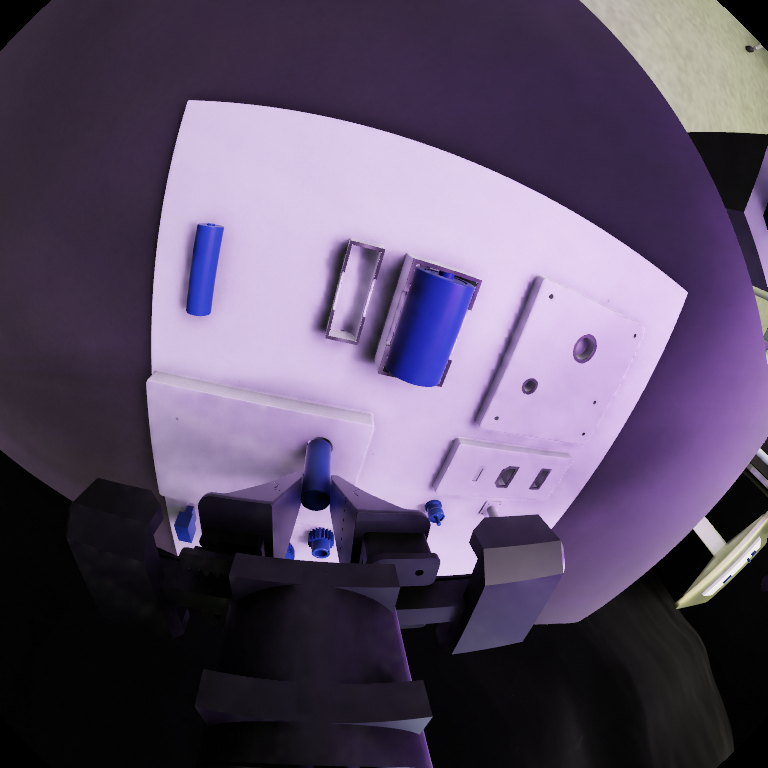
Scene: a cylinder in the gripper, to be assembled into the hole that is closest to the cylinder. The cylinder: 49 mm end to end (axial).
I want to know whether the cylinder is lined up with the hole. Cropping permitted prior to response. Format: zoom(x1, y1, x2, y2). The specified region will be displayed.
zoom(240, 400, 370, 530)
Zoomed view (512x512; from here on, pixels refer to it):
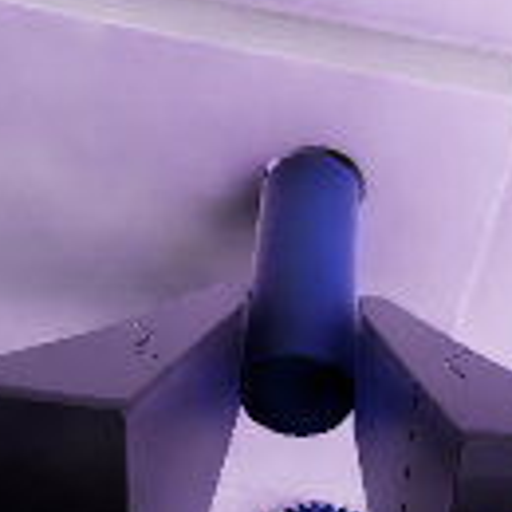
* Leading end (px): (311,191)
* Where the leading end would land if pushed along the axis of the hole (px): (311,185)
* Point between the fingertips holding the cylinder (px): (311,313)
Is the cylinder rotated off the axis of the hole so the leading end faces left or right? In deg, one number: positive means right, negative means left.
1
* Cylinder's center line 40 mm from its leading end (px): (300,354)
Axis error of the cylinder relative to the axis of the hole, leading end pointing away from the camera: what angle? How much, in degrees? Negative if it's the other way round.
4
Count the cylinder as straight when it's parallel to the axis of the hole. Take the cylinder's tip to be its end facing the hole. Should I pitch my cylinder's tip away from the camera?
No.
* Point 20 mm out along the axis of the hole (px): (309,269)
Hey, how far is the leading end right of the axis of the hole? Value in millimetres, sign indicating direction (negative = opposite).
-0.4
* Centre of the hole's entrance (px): (313,187)
